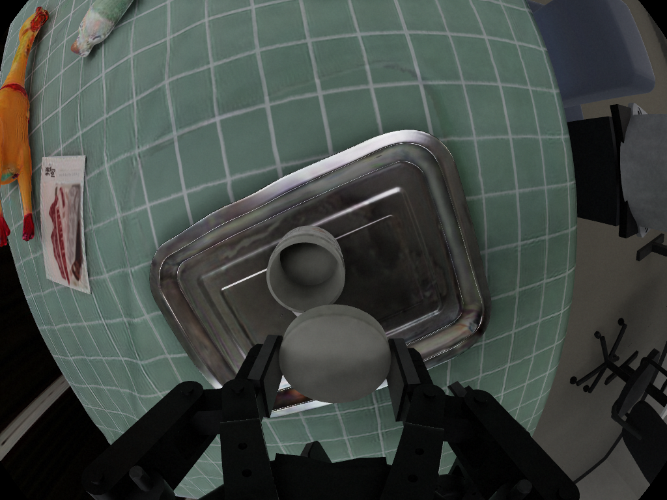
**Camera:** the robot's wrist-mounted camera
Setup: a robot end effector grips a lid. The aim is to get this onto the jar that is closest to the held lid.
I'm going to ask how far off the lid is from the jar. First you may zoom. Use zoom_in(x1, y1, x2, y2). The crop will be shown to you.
zoom_in(150, 200, 430, 480)
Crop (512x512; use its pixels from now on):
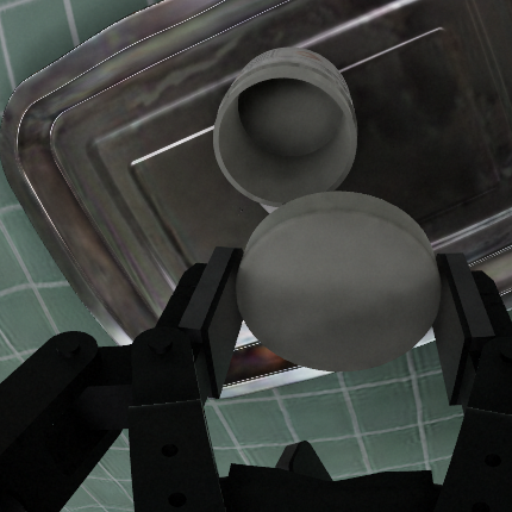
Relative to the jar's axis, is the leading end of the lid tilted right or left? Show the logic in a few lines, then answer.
Leading end at (339, 277)
10 mm back along its center line: (338, 299)
If it were straight, that would be at (340, 299)
The difference has a component of 2.7 px left
At about 3.9 px/mm, that's 2.7 / 3.9 = 0.7 mm
Its rear end leans asin(0.7 / 10) = 4° that way, so its leading end points right
Answer: right
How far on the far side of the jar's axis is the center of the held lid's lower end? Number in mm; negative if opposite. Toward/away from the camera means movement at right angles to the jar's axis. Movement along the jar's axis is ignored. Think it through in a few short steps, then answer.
Leading end at (339, 277), jar at (284, 143)
Gap along the axis ≈ 34.6 mm
Pushed straight on, it lands at (334, 218)
Its miss has a component of 74.1 px farther from the camera
Scale that way ≈ 2.79 px/mm
Offset = 74.1 / 2.79 = 26.6 mm
Answer: +26.6
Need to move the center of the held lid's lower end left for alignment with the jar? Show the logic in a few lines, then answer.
Leading end at (339, 277), jar at (284, 143)
Gap along the axis ≈ 34.6 mm
Pushed straight on, it lands at (334, 218)
Its miss has a component of 50.8 px right
Scale that way ≈ 3.08 px/mm
Offset = 50.8 / 3.08 = 16.5 mm
Answer: yes
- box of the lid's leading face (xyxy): [242, 190, 436, 346]
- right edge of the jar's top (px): (357, 144)
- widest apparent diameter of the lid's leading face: 193 px
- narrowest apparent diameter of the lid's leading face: 155 px
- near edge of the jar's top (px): (284, 71)
